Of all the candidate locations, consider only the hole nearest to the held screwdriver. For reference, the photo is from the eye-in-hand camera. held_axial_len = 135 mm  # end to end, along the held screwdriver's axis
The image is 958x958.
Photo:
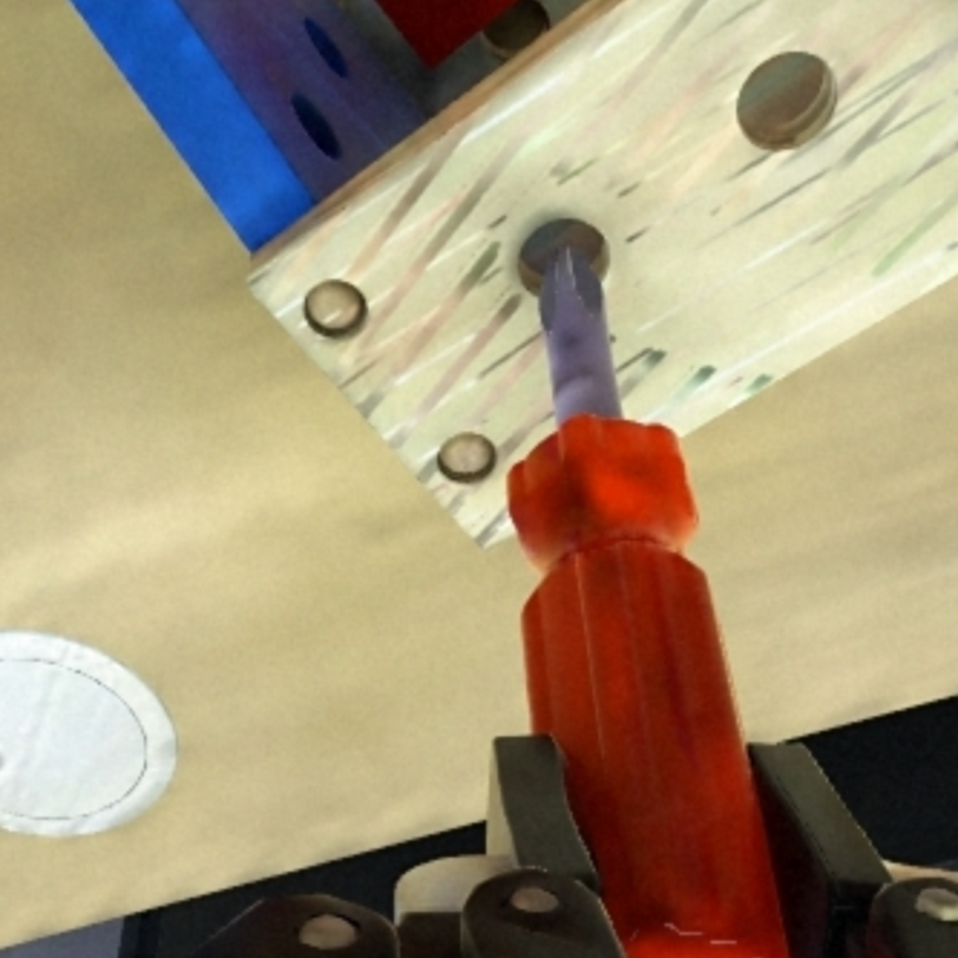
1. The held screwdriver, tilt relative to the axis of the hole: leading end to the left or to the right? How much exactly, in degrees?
right, 1°

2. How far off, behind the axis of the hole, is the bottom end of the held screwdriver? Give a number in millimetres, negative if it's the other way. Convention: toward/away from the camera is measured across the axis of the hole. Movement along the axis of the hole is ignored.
-3.5

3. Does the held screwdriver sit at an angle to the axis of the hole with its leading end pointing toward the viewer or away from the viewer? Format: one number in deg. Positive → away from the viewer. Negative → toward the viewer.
-6

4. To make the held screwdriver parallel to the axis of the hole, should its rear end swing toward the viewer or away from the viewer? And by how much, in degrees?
toward, 6°
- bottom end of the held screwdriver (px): (565, 257)
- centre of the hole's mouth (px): (564, 262)
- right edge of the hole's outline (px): (609, 251)
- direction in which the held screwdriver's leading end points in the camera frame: [0.01, -0.76, 0.65]
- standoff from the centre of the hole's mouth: 5.1 mm
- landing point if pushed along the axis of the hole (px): (562, 242)
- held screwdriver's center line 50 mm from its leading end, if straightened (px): (595, 429)
